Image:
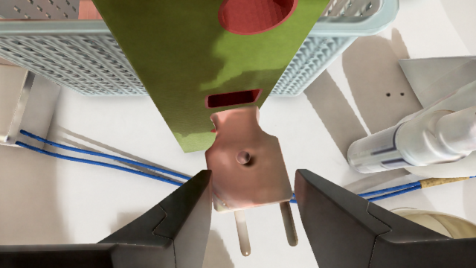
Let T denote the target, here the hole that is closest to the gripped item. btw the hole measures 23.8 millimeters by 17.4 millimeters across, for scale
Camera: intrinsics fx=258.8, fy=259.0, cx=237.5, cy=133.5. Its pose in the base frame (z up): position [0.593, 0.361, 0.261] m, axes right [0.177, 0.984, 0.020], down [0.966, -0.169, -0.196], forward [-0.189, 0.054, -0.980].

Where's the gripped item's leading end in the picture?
[235, 113]
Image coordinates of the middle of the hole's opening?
[232, 99]
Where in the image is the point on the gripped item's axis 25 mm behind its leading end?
[244, 165]
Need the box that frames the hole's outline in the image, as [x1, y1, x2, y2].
[207, 89, 260, 108]
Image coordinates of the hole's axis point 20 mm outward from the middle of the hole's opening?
[240, 140]
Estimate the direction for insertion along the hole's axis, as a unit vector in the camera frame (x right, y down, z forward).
[-0.18, -0.97, 0.19]
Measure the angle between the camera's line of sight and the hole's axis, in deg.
71
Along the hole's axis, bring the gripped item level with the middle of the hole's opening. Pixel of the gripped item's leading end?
[232, 99]
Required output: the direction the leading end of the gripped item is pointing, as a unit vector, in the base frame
[-0.98, 0.01, -0.17]
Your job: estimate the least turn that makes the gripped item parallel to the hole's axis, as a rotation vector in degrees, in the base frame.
[0, 10, 1]
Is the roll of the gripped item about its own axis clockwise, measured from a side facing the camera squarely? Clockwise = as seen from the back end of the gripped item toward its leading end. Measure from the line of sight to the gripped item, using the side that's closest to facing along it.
No
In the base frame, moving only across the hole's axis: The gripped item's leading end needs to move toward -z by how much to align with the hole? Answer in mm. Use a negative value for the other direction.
+0.4
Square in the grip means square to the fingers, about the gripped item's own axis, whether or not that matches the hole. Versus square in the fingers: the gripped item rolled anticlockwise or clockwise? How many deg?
10° anticlockwise
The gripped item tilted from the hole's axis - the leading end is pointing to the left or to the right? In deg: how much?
0°
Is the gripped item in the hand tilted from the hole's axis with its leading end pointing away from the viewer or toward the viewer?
Away
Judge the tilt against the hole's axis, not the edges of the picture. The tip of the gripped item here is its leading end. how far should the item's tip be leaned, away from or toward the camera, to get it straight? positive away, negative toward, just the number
-10°
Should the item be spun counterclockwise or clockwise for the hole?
Clockwise
